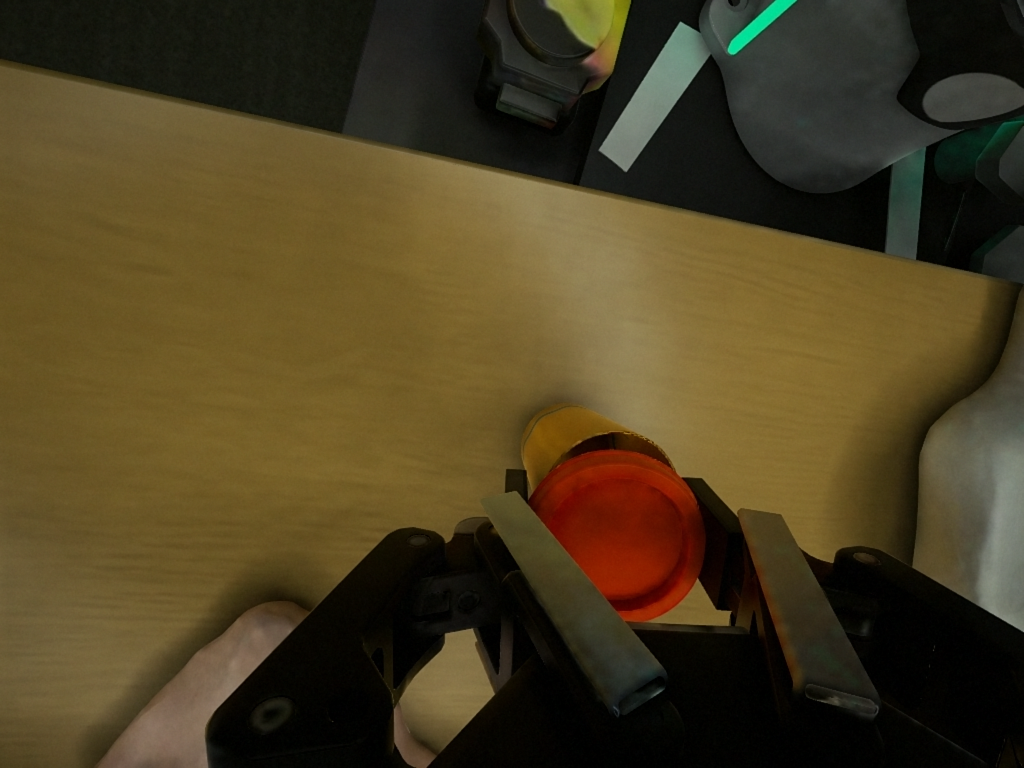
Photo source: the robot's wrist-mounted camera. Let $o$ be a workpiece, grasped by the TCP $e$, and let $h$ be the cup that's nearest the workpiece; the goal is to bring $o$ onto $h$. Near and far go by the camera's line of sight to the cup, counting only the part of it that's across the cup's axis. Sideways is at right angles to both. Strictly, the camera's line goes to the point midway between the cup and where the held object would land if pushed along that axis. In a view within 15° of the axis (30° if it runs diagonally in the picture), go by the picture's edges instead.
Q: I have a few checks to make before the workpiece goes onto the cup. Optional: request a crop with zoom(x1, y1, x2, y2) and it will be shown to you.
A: zoom(390, 390, 680, 680)
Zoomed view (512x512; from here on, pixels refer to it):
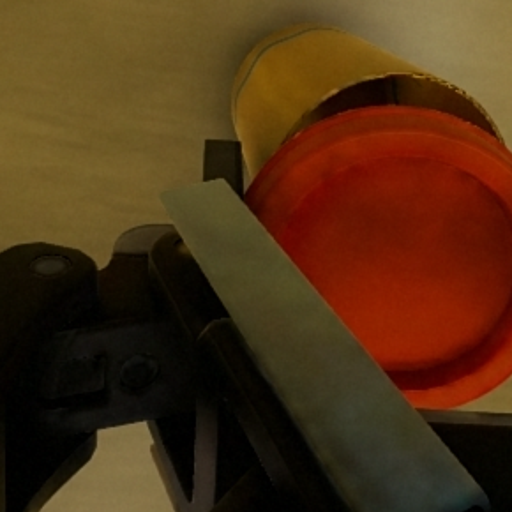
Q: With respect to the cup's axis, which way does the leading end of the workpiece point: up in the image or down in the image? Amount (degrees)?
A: 10° up
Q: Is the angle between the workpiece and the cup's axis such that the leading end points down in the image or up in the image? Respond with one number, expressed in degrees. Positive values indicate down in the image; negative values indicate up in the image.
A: -10
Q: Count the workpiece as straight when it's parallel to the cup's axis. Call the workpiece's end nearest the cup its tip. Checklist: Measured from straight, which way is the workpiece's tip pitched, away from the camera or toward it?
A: The tip is pitched 6° away from the camera.
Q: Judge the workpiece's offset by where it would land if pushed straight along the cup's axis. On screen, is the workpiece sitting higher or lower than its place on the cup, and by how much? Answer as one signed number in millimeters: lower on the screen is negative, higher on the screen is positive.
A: -8 mm
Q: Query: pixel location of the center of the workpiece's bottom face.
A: [390, 255]
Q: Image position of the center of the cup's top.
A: [394, 196]
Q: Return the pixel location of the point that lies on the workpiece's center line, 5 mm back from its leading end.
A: [397, 270]
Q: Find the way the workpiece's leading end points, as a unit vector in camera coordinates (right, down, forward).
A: [-0.03, -0.19, 0.98]
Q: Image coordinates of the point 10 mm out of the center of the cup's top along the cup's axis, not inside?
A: [419, 218]
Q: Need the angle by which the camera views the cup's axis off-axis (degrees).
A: 31
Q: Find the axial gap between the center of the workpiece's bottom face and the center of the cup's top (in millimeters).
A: 7
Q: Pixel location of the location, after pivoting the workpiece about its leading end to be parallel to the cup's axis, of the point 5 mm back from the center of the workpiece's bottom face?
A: [403, 268]
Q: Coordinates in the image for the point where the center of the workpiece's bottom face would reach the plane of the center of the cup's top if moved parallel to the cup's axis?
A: [373, 237]
